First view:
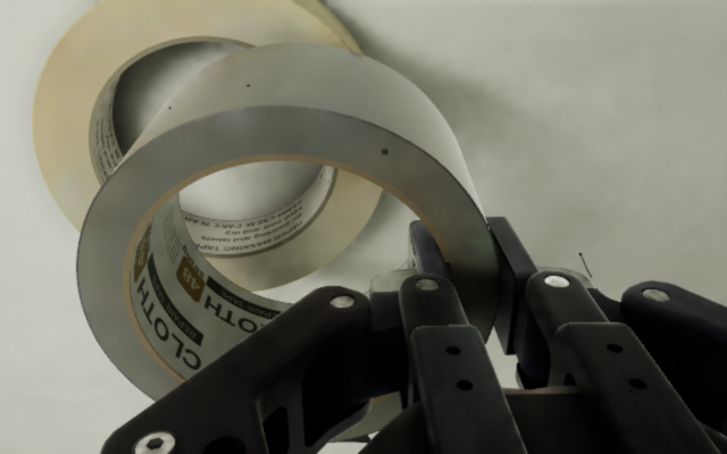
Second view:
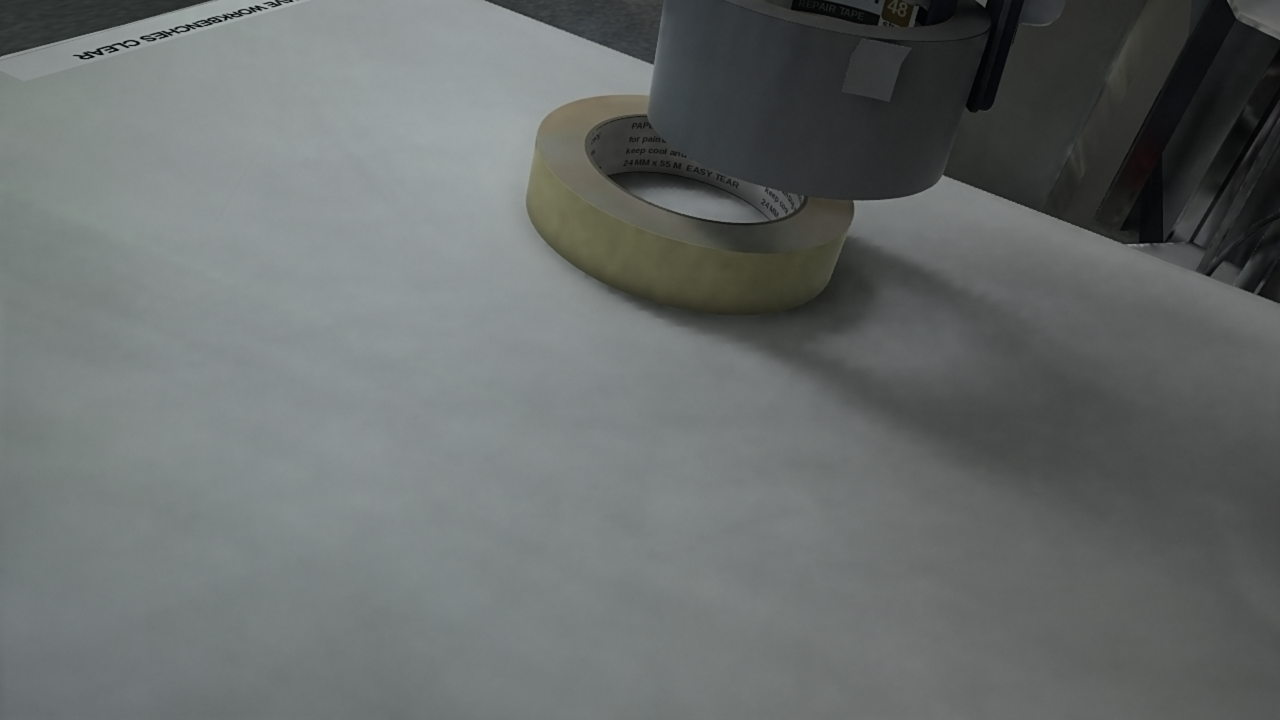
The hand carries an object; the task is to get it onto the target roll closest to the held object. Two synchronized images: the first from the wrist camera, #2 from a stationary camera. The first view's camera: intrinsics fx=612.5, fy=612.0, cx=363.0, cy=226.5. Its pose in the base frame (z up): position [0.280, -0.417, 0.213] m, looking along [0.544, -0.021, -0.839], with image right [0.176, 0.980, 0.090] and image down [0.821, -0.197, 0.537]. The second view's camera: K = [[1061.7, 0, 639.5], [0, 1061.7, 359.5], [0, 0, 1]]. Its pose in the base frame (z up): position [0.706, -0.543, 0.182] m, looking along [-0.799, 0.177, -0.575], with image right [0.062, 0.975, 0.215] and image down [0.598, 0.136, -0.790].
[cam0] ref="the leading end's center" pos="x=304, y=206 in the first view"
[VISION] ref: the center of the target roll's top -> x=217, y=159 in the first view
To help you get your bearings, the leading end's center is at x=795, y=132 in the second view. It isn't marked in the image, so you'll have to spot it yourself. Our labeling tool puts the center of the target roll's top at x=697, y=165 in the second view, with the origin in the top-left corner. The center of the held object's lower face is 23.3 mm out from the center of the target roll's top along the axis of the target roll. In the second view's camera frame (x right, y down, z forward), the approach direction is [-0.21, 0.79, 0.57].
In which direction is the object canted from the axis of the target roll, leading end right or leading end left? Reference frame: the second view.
Right
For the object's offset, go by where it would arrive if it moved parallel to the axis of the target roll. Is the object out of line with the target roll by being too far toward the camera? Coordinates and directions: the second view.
Yes
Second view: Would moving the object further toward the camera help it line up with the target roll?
No
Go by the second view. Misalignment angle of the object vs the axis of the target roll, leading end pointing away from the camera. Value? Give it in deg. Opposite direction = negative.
-1
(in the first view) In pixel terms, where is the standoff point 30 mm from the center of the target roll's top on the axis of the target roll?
x=206, y=204
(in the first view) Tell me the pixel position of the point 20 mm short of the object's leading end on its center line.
x=300, y=241
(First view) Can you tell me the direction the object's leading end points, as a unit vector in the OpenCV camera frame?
[-0.02, -0.52, 0.86]
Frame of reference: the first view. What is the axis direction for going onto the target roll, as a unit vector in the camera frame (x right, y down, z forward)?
[-0.09, -0.54, 0.84]
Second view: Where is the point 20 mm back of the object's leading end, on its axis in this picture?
x=809, y=75
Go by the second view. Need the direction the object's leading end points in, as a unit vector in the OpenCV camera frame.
[-0.14, 0.82, 0.55]
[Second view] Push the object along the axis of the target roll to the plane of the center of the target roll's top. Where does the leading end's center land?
x=775, y=192
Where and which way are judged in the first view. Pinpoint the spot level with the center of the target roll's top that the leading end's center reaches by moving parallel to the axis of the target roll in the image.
x=304, y=172
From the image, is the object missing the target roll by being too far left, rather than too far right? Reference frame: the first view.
No
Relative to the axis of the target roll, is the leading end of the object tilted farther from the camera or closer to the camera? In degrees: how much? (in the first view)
1 deg farther
